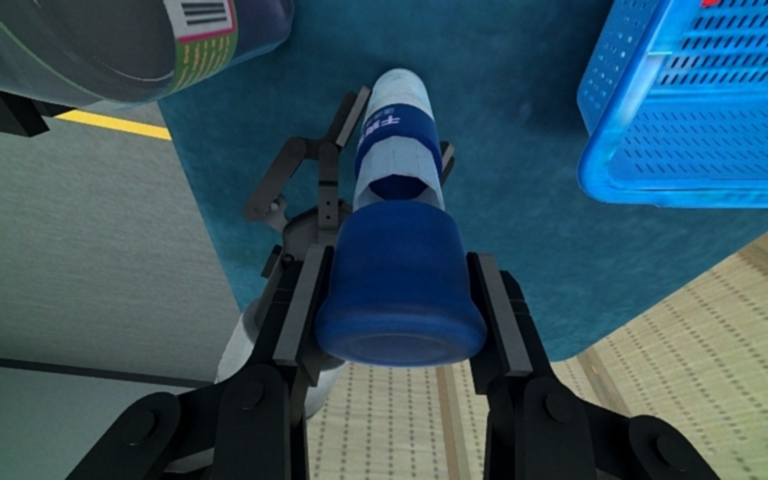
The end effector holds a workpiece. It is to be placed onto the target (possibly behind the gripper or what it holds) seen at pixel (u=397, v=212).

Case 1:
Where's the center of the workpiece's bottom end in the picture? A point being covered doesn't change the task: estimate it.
[398, 243]

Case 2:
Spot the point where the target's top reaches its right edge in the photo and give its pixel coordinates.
[444, 212]

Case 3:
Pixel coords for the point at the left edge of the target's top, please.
[351, 212]

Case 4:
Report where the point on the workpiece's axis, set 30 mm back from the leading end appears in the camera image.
[398, 323]

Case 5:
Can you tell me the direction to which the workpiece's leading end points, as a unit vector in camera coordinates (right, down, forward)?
[0.04, -0.79, 0.61]

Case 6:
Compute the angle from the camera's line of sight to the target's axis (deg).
36.6 degrees

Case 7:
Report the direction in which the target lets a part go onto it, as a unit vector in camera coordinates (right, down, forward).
[0.05, -0.68, 0.74]

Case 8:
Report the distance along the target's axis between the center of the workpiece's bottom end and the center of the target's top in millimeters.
19.5 mm

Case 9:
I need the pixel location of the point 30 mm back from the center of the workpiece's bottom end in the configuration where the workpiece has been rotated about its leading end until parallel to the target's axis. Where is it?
[398, 315]

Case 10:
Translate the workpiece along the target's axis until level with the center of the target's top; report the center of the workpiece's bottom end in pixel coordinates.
[399, 212]

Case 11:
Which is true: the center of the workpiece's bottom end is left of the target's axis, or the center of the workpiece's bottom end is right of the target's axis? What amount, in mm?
Right, 0.5 mm

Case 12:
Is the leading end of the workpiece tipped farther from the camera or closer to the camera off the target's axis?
Closer
